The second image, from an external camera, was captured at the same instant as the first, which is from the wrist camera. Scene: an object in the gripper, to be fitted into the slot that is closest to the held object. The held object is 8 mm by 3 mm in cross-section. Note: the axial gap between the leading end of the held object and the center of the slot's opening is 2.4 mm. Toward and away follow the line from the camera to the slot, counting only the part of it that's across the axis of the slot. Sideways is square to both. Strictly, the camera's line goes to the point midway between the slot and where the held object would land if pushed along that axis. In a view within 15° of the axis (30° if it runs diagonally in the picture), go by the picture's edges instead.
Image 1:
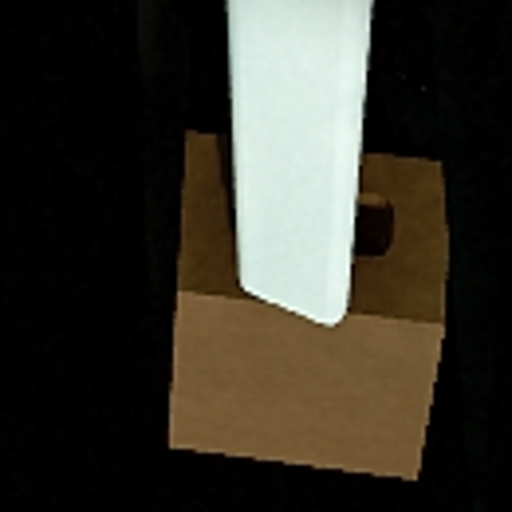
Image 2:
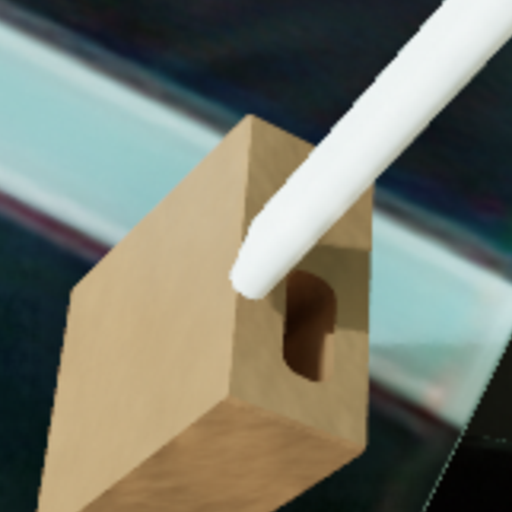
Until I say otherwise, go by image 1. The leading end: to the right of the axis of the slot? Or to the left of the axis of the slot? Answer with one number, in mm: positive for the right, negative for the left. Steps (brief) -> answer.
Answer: Leading end at (293, 287), slot at (330, 219)
Gap along the axis ≈ 2.4 mm
Pushed straight in, it lands at (292, 301)
Its miss has a component of 32.7 px to the left
Scale that way ≈ 13.65 px/mm
Offset = 32.7 / 13.65 = 2.4 mm
So: -2.4

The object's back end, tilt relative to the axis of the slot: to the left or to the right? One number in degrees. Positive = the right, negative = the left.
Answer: -1

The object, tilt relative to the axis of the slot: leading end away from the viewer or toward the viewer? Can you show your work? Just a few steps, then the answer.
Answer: If it were straight, the object would be seen about 22° from end-on
It's seen about 17° from end-on
Its back end leans 22 - 17 = 5° toward the viewer, so its leading end points away from the viewer
So: away

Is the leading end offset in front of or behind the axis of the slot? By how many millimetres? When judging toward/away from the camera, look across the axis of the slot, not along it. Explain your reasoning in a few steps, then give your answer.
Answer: Image 1: leading end at (293, 287), slot at (330, 219)
Image 2: leading end at (260, 256), slot at (310, 325)
Let g be the gap along the axis, d the offset away from image 1's camera, and s the offset to the right in image 1
s ≈ -2.4 mm
In image 1 it looks -4.7 mm out along the axis: 0.41 g + 0.91 d + 0.02 s = -4.7
In image 2 it looks 0.3 mm out along the axis: 0.71 g + 0.45 d - 0.54 s = 0.3
Solving: g = 2.6 mm, d = -6.3 mm
So: in front, 6.3 mm

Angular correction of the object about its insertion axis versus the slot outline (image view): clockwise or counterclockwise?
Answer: counterclockwise

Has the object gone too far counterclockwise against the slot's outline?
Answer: No
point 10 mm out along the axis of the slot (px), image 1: (335, 157)
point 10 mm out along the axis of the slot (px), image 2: (388, 263)
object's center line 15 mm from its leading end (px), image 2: (364, 142)
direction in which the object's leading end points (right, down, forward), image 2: [-0.54, 0.46, 0.70]
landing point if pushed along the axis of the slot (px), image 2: (242, 271)

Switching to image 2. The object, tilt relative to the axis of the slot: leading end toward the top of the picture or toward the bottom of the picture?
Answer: down

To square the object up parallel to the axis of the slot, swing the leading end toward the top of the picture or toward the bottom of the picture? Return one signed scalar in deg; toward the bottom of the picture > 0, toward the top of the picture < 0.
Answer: -5
